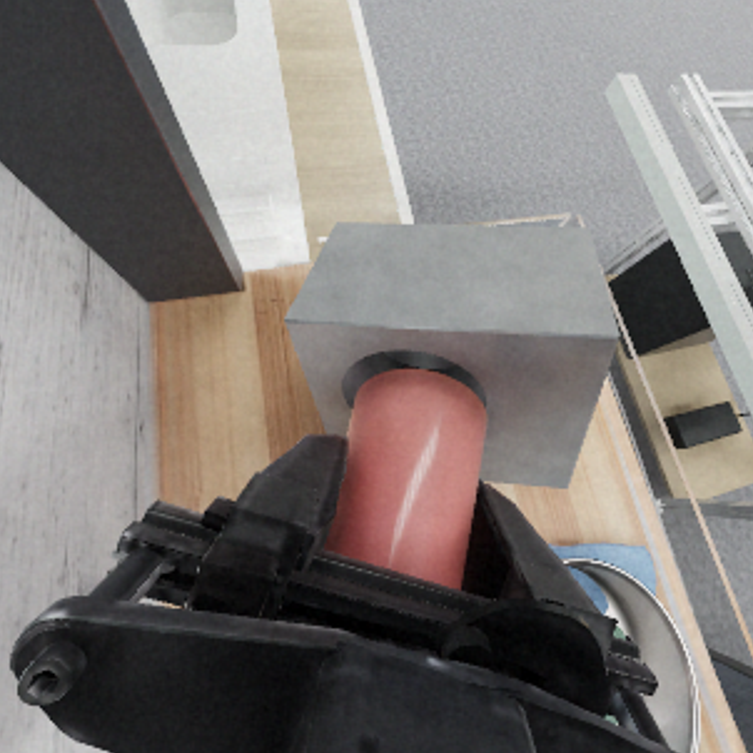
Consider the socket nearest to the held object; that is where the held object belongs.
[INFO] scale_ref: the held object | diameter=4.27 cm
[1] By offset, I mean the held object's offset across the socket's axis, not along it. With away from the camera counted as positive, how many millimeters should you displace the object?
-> -4.6 mm
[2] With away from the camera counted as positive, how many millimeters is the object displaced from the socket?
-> 4.6 mm
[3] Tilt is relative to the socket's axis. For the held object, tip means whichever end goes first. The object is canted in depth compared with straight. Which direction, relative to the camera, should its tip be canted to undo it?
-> Toward the camera
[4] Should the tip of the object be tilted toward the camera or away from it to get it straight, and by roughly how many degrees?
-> Toward the camera, 4°
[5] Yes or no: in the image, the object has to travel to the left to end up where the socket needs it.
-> Yes
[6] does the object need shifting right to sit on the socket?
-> no
